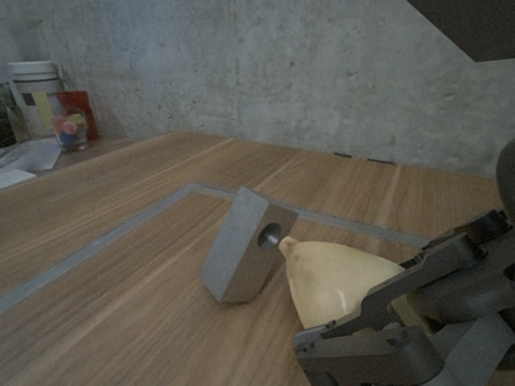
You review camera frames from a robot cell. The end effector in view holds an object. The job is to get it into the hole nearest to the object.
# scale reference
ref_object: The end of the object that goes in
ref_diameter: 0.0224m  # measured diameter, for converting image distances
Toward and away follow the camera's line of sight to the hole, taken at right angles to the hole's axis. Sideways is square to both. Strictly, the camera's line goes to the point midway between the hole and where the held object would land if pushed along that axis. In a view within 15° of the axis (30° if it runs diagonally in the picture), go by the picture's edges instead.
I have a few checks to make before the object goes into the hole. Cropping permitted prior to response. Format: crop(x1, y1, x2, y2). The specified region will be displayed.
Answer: crop(230, 190, 370, 330)
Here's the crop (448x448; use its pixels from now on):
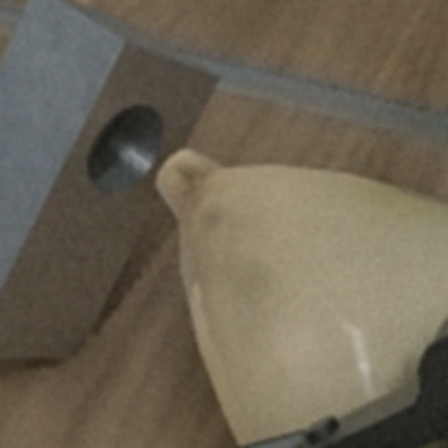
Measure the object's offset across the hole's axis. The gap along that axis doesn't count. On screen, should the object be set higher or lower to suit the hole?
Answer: lower
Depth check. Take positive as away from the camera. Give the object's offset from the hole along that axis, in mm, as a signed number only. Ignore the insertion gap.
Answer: +2
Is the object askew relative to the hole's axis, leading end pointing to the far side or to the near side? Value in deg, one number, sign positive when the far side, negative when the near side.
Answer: -6
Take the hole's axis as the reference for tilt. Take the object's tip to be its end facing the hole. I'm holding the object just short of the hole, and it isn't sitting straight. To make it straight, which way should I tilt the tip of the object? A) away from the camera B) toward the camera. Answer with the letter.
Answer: A
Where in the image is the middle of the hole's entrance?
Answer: (126, 149)
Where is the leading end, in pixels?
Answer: (173, 167)
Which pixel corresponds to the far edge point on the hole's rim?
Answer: (150, 166)
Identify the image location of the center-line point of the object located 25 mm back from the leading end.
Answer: (250, 237)
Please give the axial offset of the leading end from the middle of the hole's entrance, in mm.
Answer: 12 mm
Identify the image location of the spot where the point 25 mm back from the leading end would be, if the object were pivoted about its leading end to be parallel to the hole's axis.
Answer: (252, 226)
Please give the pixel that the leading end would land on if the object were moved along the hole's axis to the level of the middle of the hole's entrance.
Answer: (139, 142)
